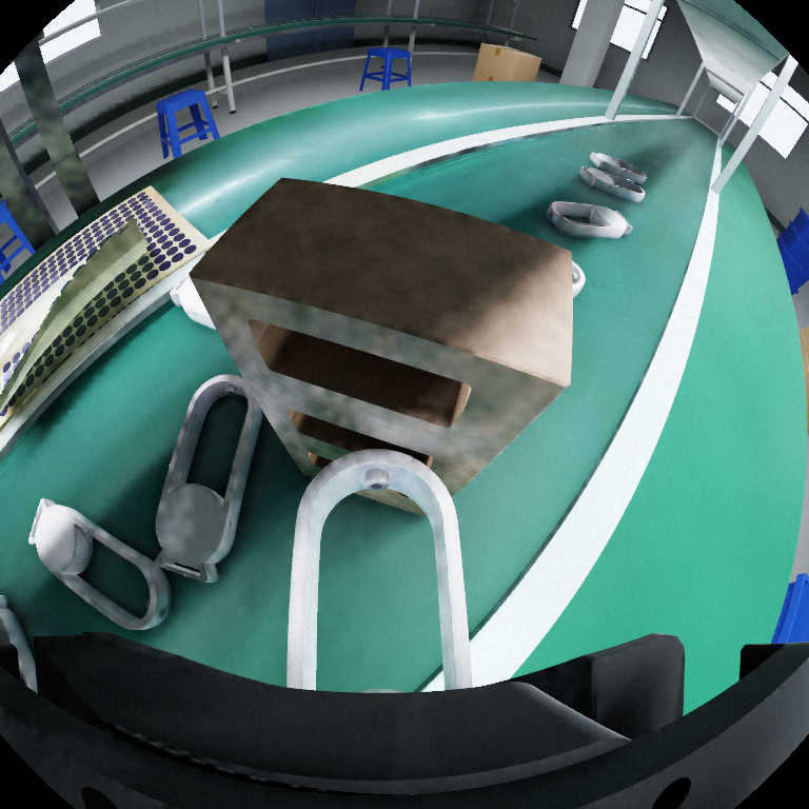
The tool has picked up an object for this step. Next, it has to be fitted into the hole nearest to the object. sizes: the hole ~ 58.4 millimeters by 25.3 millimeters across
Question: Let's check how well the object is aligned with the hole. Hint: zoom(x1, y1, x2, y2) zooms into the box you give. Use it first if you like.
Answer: zoom(270, 370, 690, 790)
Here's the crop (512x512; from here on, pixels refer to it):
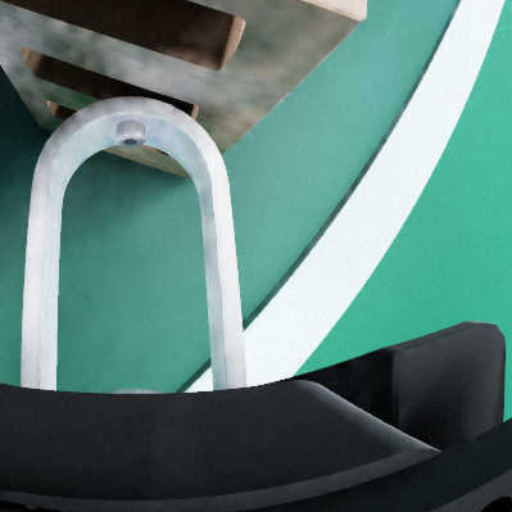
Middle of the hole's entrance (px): [107, 90]
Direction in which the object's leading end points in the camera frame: [-0.04, -0.79, 0.62]
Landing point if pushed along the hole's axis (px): [134, 98]
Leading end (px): [130, 109]
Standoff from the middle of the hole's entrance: 3.7 mm
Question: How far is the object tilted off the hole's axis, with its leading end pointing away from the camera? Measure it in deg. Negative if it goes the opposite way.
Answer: 15.0
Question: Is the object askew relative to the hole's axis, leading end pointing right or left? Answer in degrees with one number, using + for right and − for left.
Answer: -16.2
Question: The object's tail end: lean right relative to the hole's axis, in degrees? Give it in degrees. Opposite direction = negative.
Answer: 16.2
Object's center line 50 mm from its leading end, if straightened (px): [76, 263]
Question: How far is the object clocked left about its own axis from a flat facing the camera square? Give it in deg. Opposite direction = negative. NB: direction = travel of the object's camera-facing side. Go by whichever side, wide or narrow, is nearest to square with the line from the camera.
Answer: 0.6
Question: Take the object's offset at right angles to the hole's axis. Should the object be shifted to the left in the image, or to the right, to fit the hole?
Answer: It should be shifted to the left.
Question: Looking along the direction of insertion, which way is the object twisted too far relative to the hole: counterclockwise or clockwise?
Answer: counterclockwise
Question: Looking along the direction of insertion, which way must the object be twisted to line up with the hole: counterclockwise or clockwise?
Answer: clockwise
